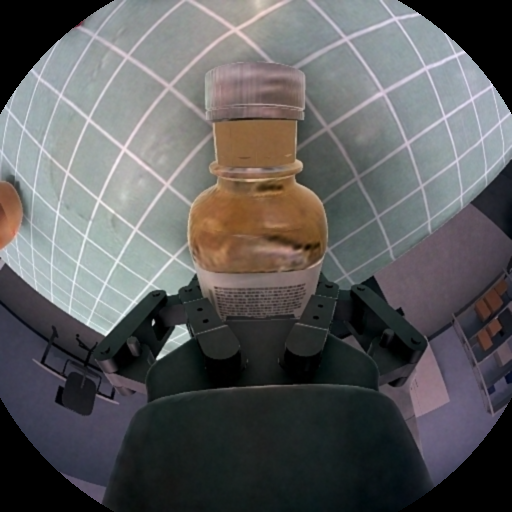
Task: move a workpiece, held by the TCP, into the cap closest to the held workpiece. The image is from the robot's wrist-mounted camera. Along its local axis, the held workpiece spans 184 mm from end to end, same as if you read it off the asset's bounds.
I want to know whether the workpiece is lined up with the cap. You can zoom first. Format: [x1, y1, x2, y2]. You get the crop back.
[140, 90, 370, 320]
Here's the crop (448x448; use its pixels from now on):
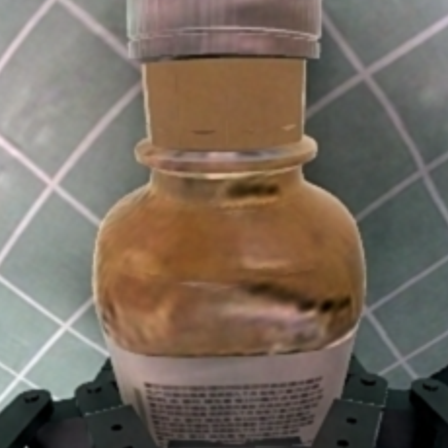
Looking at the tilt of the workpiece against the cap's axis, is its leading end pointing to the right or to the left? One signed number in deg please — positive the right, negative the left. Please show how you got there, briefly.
Leading end at (223, 57)
50 mm back along its center line: (228, 255)
If it were straight, that would be at (223, 254)
The difference has a component of 4.4 px to the right
At about 3.8 px/mm, that's 4.4 / 3.8 = 1.2 mm
Its tail end leans asin(1.2 / 50) = 1° that way, so its leading end points to the left
=> -1
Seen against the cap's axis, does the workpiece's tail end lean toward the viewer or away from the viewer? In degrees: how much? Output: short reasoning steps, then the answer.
Leading end at (223, 57)
50 mm back along its center line: (228, 255)
If it were straight, that would be at (223, 254)
The difference has a component of 0.7 px toward the viewer
At about 1.84 px/mm, that's 0.7 / 1.84 = 0.4 mm
Its tail end leans asin(0.4 / 50) = 0° that way
=> 0°
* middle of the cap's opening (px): (224, 53)
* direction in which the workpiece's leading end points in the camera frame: [-0.02, -0.78, -0.62]
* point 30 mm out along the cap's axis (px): (224, 176)
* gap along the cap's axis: 0.9 mm
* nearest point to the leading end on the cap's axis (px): (224, 57)
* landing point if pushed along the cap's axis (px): (223, 53)
